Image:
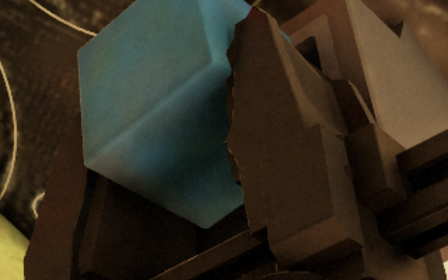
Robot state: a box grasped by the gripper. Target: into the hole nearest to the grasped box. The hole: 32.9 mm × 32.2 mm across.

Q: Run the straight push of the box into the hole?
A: Not yet. Roll the box 8° clockwise, as seen from its back end. Then guide it straight in.
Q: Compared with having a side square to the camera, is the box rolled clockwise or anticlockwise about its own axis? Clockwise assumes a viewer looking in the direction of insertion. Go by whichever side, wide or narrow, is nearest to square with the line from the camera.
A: clockwise
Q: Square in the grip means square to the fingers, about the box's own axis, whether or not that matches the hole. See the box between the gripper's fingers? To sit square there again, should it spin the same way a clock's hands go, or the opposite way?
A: It should spin the same way as a clock's hands, by 9°.
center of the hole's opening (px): (259, 133)
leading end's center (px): (251, 131)
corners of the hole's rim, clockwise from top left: (193, 109), (314, 33), (342, 163), (202, 238)
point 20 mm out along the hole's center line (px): (190, 86)
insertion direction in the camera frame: [0.60, 0.48, 0.64]
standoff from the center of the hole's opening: 2.3 mm
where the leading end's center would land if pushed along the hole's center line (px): (258, 136)
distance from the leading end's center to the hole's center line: 0.6 mm
